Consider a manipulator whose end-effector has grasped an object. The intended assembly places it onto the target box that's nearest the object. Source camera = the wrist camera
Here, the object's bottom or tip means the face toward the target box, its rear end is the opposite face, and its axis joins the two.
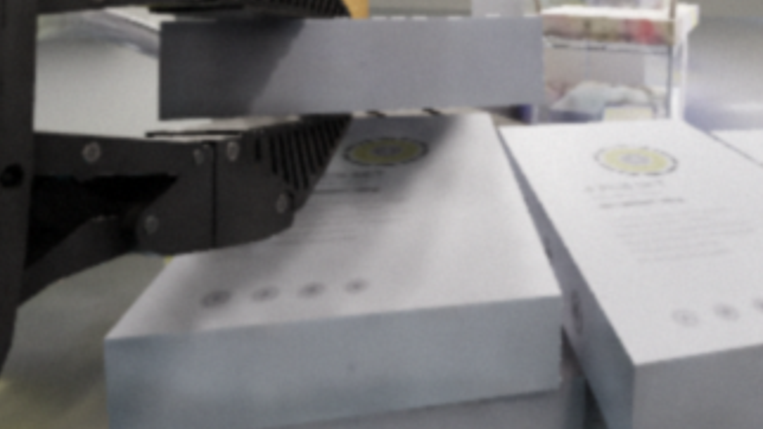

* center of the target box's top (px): (381, 175)
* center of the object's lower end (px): (391, 96)
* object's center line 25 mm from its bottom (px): (390, 43)
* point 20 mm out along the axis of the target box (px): (380, 130)
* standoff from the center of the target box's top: 27.8 mm
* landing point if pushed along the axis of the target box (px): (391, 153)
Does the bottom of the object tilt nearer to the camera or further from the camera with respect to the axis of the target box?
nearer
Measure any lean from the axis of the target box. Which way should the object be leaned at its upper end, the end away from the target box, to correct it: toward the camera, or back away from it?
Toward the camera
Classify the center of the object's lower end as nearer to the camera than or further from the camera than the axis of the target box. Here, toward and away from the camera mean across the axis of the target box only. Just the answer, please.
further
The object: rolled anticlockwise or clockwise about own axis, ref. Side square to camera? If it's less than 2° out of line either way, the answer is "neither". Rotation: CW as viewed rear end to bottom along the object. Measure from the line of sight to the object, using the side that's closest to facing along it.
clockwise
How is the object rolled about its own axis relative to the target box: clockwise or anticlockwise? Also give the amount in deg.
clockwise, 1.4°
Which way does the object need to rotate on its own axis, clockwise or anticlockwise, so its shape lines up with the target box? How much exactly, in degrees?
anticlockwise, 1.4°
